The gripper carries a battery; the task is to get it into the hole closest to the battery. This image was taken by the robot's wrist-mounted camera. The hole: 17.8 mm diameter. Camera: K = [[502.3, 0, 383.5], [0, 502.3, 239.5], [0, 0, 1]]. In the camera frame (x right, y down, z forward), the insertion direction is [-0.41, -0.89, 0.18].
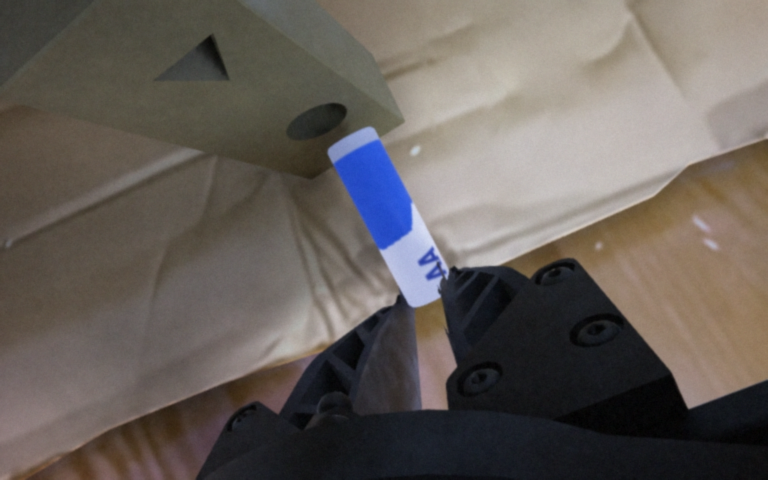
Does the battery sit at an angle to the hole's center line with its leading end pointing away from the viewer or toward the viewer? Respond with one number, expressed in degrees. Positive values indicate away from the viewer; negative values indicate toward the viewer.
-14
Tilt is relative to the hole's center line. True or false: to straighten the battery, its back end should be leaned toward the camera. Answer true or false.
true
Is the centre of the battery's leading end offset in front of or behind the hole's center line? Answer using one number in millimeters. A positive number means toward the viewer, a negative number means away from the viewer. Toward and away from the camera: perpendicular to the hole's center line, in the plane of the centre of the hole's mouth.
0.1
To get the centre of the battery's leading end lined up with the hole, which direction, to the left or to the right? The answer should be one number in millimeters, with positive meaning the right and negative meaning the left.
-6.2
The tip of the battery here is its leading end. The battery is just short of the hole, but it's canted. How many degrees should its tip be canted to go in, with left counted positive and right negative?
-3°
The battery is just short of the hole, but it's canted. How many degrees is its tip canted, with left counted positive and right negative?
+3°
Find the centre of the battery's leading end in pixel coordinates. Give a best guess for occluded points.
(349, 138)
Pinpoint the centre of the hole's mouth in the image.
(317, 122)
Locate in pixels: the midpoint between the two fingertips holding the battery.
(420, 266)
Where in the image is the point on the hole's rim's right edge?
(346, 108)
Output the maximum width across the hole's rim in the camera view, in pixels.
65 px
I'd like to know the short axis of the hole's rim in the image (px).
29 px
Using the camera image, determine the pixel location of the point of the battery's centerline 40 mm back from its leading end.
(417, 267)
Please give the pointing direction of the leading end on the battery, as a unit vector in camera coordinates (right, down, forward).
[-0.47, -0.88, -0.07]
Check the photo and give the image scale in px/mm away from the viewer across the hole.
1.6
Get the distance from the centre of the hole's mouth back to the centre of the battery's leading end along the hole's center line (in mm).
8.0 mm
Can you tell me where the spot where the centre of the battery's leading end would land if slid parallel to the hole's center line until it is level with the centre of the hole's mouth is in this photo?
(337, 113)
